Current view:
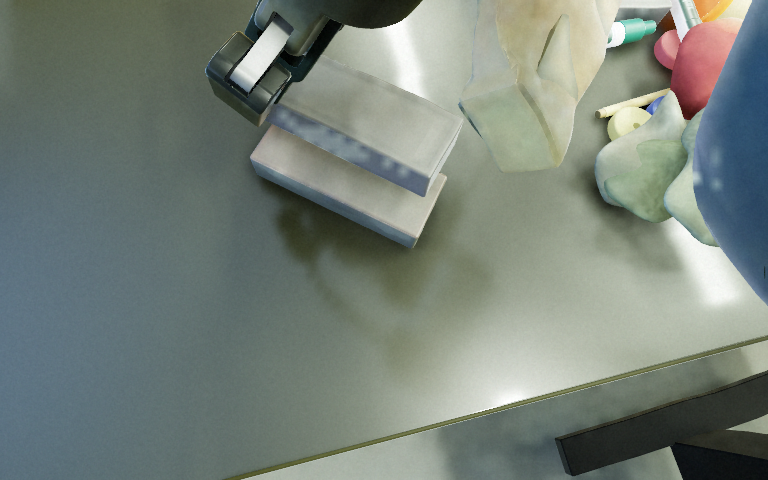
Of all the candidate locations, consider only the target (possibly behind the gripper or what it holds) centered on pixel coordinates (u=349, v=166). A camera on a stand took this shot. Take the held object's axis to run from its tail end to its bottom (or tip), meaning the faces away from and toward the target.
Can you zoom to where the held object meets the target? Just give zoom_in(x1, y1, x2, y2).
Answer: zoom_in(170, 30, 480, 340)
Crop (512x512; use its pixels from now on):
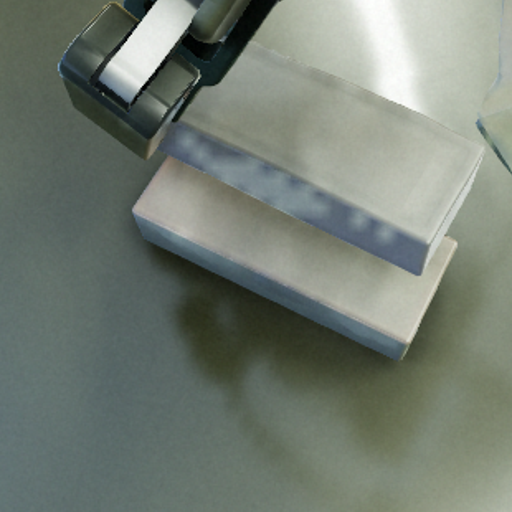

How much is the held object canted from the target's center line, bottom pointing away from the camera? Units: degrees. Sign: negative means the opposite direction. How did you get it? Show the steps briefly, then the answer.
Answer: Bottom at (300, 162)
20 mm back along its center line: (299, 129)
If it were straight, that would be at (301, 132)
The difference has a component of 3.1 px away from the camera
At about 2.29 px/mm, that's 3.1 / 2.29 = 1.4 mm
Its tail end leans asin(1.4 / 20) = 4° that way, so its bottom points towards the camera
So: -4

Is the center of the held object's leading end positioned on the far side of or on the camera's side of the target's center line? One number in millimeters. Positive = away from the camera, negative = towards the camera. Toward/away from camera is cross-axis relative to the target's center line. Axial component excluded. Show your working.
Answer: Bottom at (300, 162), target at (297, 225)
Gap along the axis ≈ 11.4 mm
Pushed straight on, it lands at (299, 177)
Its miss has a component of 48.5 px away from the camera
Scale that way ≈ 2.16 px/mm
Offset = 48.5 / 2.16 = 22.5 mm
So: 22.5

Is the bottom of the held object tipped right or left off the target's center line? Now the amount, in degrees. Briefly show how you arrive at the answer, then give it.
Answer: Bottom at (300, 162)
20 mm back along its center line: (299, 129)
If it were straight, that would be at (301, 132)
The difference has a component of 1.9 px left
At about 2.68 px/mm, that's 1.9 / 2.68 = 0.7 mm
Its tail end leans asin(0.7 / 20) = 2° that way, so its bottom points right
So: Right, 2 deg

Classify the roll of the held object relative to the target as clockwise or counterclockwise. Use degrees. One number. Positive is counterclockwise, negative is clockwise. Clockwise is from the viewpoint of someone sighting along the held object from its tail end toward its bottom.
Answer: -3

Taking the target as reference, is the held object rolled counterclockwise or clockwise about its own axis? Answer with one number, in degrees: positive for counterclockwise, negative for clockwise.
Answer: -3

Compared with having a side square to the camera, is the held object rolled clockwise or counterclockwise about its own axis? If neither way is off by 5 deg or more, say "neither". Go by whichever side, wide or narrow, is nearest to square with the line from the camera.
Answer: Clockwise

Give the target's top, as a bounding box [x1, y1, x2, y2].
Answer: [128, 115, 460, 345]

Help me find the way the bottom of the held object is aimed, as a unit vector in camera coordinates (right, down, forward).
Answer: [-0.05, 0.37, 0.93]

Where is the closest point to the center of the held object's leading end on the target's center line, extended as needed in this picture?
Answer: (297, 211)
